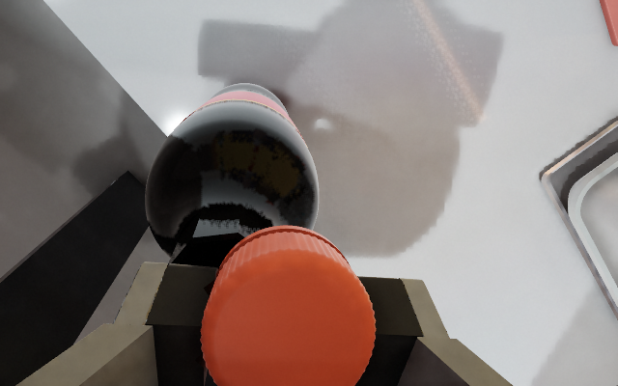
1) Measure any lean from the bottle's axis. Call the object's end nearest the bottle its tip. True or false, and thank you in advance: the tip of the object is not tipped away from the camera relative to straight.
False
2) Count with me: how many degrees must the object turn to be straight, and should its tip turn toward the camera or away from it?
14 degrees, toward the camera.
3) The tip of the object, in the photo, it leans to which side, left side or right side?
right
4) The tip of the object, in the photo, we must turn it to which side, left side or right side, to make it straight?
left
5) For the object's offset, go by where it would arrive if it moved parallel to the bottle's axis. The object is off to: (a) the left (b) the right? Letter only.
b
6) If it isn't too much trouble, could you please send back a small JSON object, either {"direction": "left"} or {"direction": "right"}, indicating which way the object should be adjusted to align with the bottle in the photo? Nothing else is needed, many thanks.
{"direction": "left"}
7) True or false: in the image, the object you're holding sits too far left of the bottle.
False
